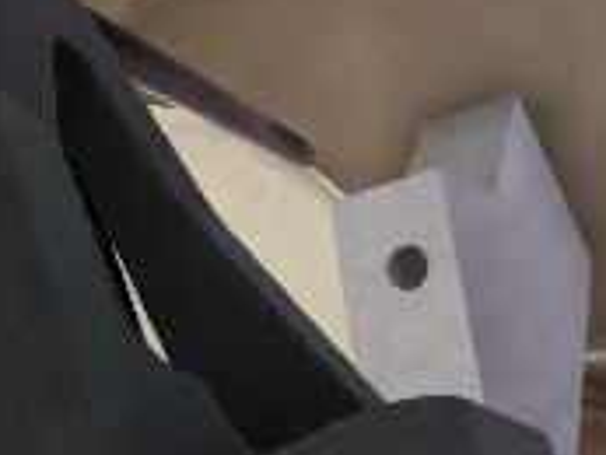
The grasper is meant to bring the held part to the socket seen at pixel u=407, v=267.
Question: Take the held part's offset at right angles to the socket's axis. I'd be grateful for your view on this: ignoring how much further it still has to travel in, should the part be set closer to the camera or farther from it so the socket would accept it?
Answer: closer
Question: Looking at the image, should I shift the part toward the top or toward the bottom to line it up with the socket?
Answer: Shift it toward the bottom of the image.
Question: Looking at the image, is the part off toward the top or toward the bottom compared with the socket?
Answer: It's off toward the top of the image.
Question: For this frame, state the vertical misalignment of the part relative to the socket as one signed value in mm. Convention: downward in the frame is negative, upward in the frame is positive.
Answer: +9.3 mm
